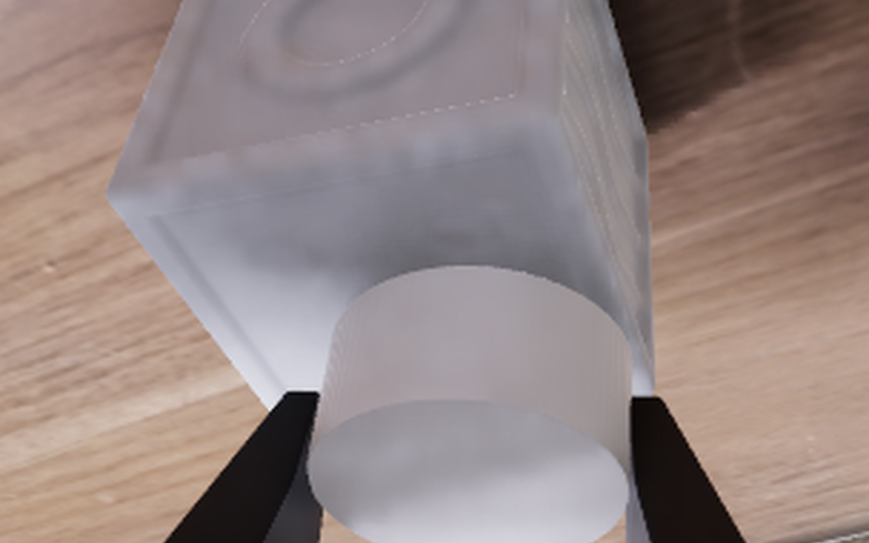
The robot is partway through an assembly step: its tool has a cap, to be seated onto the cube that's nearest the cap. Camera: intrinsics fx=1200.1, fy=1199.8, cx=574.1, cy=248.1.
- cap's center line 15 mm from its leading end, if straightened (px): (473, 468)
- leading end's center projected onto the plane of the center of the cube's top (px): (485, 327)
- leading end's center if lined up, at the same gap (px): (397, 342)
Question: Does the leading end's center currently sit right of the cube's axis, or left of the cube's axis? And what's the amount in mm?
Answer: right, 10.4 mm
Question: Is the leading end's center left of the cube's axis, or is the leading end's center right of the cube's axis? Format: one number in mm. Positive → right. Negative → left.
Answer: +10.4
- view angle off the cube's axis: 50.8°
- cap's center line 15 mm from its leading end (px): (470, 469)
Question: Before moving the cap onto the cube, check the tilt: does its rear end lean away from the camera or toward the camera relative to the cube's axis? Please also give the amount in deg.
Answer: away, 1.2°
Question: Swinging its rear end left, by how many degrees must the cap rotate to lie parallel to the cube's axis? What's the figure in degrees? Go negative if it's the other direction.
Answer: -0.8
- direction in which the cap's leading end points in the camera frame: [0.04, -0.75, 0.66]
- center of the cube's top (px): (402, 307)
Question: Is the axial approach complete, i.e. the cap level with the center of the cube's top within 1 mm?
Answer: no
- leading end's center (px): (482, 362)
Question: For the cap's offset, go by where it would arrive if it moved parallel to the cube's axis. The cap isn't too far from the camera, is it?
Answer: Yes, it is.
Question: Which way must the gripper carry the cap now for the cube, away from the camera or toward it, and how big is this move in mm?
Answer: Toward the camera, 2.2 mm.
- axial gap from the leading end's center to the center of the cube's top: 5.5 mm
